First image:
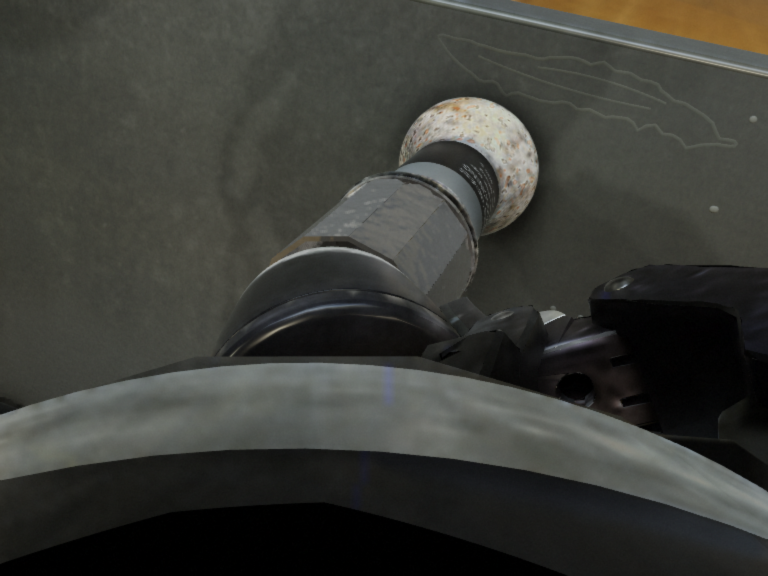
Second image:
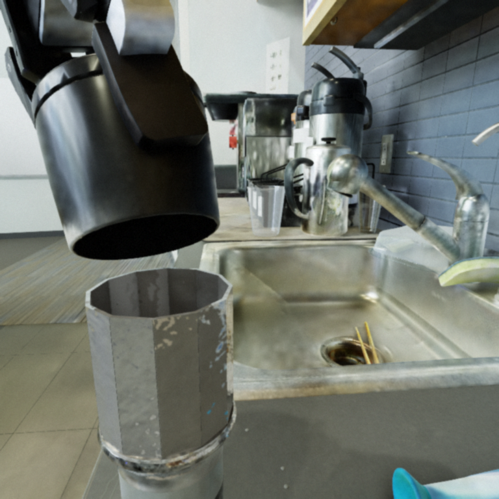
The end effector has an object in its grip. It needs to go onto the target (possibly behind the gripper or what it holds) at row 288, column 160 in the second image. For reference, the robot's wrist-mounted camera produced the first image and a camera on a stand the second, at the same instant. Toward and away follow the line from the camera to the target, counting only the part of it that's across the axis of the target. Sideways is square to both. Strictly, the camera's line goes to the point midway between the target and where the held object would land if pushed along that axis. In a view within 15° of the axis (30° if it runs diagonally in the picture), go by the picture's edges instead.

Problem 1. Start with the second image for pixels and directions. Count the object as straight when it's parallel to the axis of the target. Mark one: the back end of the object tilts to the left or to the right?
left

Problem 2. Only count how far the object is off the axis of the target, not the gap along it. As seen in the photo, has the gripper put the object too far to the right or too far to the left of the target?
It has put it too far to the left.

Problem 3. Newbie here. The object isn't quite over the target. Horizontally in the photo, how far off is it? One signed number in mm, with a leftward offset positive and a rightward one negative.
+2.6 mm

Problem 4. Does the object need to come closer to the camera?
Yes.

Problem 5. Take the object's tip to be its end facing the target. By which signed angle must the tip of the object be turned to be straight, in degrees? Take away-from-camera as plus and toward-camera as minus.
+28°

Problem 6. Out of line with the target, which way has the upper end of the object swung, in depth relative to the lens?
Away from the lens
